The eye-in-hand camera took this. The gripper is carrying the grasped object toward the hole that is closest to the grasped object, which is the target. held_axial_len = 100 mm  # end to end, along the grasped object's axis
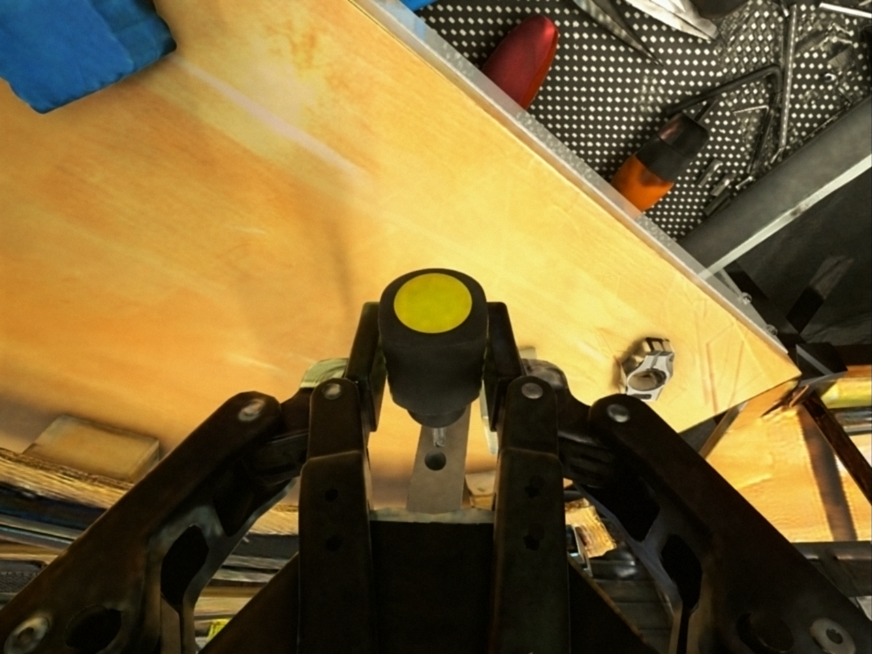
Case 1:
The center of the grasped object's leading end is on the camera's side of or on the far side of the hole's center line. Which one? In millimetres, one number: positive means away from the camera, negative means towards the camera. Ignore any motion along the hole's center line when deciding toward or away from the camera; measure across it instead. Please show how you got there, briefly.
Leading end at (439, 446), hole at (435, 460)
Gap along the axis ≈ 4.9 mm
Pushed straight in, it lands at (439, 452)
Its miss has a component of 8.7 px away from the camera
Scale that way ≈ 2.0 px/mm
Offset = 8.7 / 2.0 = 4.4 mm
Answer: +4.4
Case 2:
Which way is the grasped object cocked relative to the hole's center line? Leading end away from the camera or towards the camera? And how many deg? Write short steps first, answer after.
If it were straight, the grasped object would be seen about 30° from end-on
It's seen about 23° from end-on
Its tail end leans 30 - 23 = 7° towards the camera, so its leading end points away from the camera
Answer: 7° away
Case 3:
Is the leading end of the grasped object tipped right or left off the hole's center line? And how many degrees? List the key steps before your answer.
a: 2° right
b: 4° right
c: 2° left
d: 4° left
Leading end at (439, 446)
50 mm back along its center line: (437, 390)
If it were straight, that would be at (448, 377)
The difference has a component of 9.9 px left
At about 2.73 px/mm, that's 9.9 / 2.73 = 3.6 mm
Its tail end leans asin(3.6 / 50) = 4° that way, so its leading end points right
Answer: b
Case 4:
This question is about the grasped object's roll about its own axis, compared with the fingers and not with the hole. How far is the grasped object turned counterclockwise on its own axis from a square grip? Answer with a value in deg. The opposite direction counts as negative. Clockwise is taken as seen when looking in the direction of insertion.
-8
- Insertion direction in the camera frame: [-0.06, 0.71, 0.70]
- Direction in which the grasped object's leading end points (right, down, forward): [0.03, 0.62, 0.78]
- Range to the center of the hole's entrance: 20.6 cm
